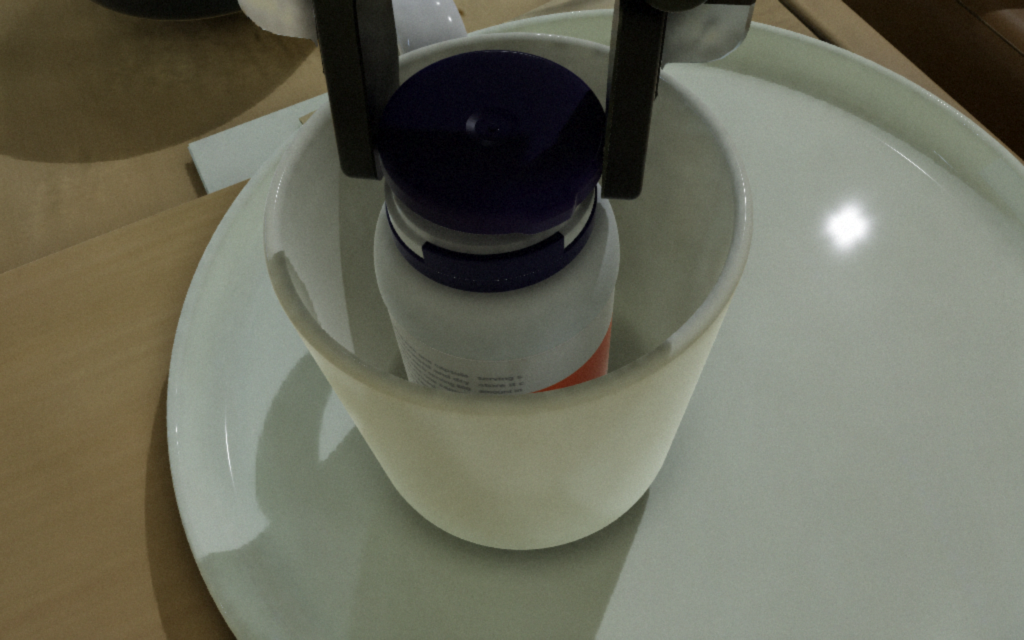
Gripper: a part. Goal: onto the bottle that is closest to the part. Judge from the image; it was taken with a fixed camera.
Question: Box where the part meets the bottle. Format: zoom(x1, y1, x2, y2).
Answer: zoom(330, 20, 690, 380)
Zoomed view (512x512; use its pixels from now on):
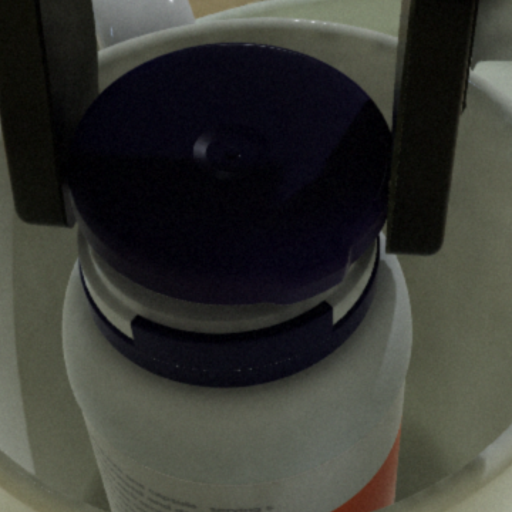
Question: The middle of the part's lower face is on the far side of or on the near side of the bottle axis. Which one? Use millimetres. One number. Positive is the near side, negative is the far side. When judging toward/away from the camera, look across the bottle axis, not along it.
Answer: 2.1
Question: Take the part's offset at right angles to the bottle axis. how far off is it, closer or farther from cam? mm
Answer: closer, 2.1 mm
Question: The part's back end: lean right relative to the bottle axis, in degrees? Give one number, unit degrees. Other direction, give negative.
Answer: 2
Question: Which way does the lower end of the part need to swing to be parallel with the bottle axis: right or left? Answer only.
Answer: Right
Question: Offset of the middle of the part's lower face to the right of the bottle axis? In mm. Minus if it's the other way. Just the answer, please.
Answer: 1.5
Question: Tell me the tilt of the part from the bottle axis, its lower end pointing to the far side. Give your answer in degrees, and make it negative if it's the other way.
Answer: 1
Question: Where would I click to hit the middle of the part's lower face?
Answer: [234, 182]
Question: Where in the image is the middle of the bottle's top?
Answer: [225, 210]
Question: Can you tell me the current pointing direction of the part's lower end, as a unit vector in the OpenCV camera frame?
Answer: [0.01, 0.53, 0.85]
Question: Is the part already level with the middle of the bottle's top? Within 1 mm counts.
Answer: No
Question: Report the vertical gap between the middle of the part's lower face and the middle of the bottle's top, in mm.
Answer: 7.0
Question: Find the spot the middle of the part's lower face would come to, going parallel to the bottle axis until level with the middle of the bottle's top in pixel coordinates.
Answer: [238, 222]
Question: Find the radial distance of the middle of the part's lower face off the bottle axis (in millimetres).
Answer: 2.6
